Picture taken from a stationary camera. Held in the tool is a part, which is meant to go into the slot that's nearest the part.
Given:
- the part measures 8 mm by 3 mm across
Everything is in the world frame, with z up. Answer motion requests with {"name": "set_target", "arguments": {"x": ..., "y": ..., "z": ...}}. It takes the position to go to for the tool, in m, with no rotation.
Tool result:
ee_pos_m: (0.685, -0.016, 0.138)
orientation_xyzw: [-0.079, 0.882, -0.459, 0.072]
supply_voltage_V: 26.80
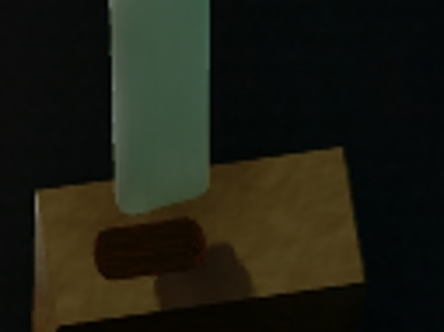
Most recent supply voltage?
26.80 V
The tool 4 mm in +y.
{"name": "set_target", "arguments": {"x": 0.685, "y": -0.012, "z": 0.138}}
